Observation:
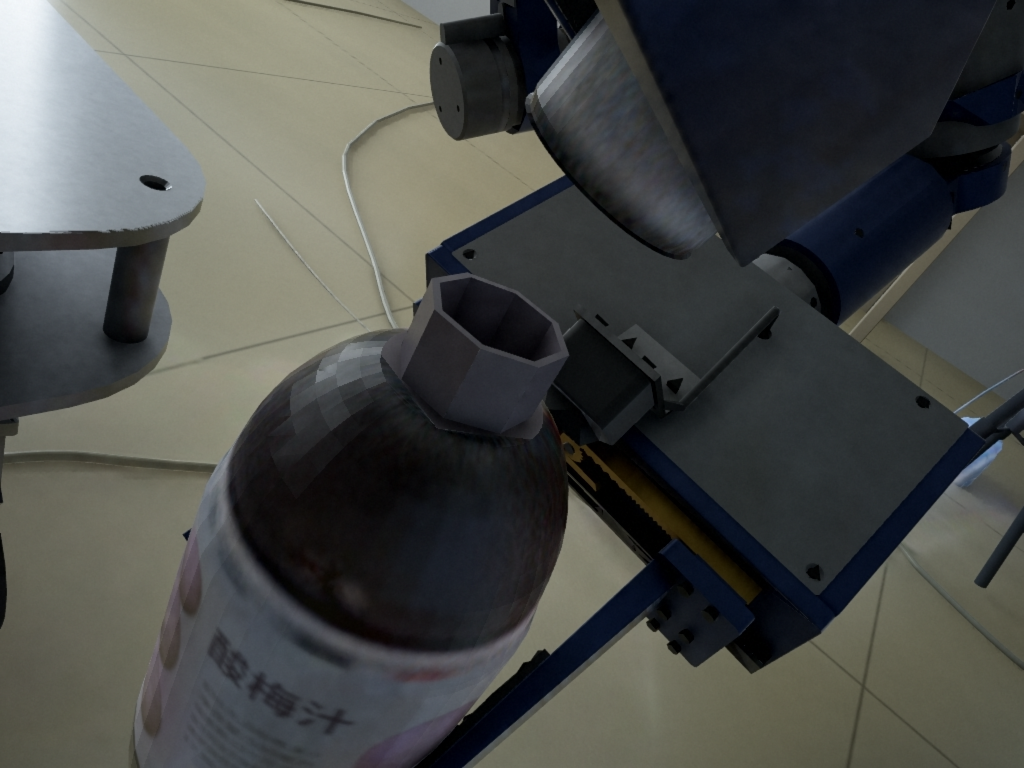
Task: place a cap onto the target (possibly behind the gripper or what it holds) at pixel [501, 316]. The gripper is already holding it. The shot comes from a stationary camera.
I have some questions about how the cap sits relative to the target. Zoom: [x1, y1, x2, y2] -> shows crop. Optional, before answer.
[330, 30, 850, 550]
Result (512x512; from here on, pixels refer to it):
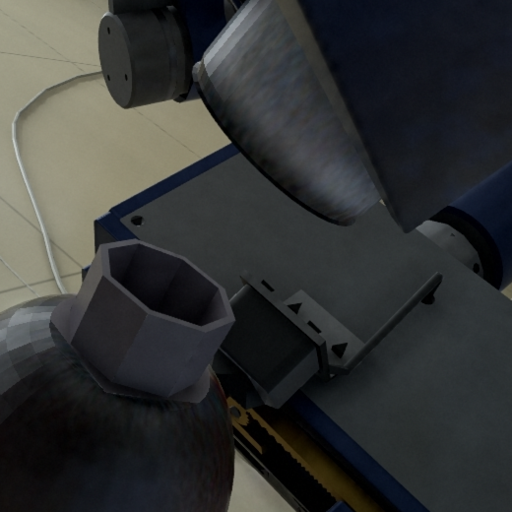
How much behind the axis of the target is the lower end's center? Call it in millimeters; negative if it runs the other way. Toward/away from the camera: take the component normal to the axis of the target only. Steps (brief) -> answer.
Lower end at (278, 142), target at (168, 281)
Gap along the axis ≈ 30.6 mm
Pushed straight on, it lands at (184, 306)
Its miss has a component of 13.6 px toward the viewer
Scale that way ≈ 2.63 px/mm
Offset = 13.6 / 2.63 = 5.2 mm
So: -5.2
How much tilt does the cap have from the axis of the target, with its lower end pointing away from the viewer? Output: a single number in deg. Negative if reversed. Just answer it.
4
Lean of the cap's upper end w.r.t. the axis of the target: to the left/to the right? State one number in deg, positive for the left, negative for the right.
-14
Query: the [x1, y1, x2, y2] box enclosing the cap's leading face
[192, 61, 356, 226]
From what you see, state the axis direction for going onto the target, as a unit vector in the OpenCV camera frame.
[-0.44, 0.74, 0.51]
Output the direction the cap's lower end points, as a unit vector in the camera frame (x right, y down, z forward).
[-0.62, 0.58, 0.54]
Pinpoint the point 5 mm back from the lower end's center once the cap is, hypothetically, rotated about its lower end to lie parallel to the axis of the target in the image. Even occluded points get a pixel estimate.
(296, 110)
